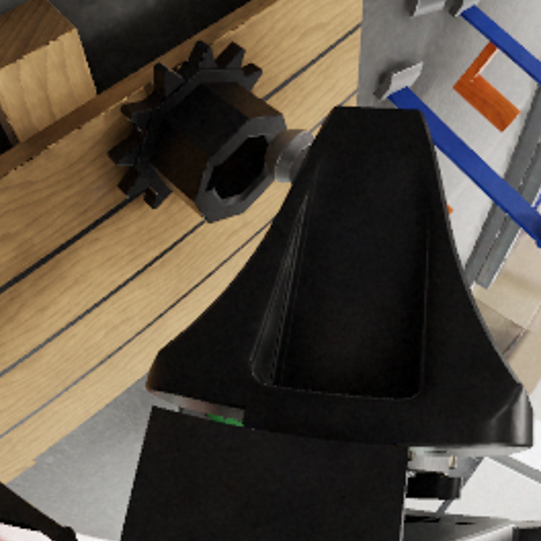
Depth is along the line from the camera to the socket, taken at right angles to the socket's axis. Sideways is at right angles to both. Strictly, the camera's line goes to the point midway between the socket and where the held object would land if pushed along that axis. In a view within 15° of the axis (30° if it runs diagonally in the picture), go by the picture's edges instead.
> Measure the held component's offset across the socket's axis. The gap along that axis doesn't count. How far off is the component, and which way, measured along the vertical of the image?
11.6 mm toward the top
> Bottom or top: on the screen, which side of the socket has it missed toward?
top
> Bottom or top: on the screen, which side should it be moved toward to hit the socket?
bottom
